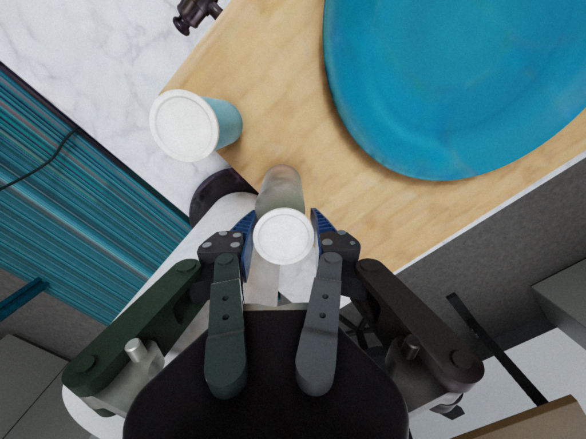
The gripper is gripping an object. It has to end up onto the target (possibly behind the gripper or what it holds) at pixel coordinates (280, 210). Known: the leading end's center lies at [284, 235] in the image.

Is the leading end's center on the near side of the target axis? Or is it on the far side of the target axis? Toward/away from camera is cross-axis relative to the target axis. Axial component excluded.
Far side
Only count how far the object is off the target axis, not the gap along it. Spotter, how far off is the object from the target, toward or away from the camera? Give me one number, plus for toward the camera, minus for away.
-10 mm
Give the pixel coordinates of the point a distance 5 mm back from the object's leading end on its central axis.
[283, 238]
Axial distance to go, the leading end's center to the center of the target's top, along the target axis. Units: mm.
21 mm
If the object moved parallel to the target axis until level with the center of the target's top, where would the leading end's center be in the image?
[284, 222]
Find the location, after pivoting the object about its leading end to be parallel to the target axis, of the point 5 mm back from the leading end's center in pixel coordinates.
[283, 239]
